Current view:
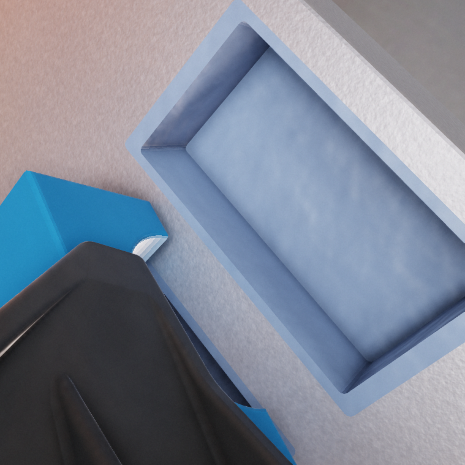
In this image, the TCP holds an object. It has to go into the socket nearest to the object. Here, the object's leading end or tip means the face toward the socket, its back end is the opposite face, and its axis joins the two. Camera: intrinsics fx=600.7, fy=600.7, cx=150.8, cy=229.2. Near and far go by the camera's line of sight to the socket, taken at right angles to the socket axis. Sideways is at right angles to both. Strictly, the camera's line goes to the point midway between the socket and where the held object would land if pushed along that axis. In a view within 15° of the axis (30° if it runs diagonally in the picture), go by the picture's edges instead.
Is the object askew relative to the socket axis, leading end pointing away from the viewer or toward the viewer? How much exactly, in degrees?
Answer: Toward, 1 deg

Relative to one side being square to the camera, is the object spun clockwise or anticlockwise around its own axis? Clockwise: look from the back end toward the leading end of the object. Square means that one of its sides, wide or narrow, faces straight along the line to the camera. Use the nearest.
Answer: Anticlockwise

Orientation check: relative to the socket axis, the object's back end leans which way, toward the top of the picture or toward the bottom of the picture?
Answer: Up

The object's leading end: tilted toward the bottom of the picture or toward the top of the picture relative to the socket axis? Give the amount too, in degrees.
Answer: Down, 19 deg

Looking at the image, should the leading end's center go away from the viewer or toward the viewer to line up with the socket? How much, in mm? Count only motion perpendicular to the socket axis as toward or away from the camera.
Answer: Away, 15.3 mm

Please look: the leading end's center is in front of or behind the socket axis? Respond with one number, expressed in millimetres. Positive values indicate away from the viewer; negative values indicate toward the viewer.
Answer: -15.3

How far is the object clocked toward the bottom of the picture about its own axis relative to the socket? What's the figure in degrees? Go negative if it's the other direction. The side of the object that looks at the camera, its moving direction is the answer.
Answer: -1
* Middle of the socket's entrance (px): (135, 358)
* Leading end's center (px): (164, 361)
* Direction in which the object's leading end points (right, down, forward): [0.69, 0.14, 0.71]
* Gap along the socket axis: 10.7 mm
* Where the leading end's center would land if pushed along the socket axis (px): (192, 345)
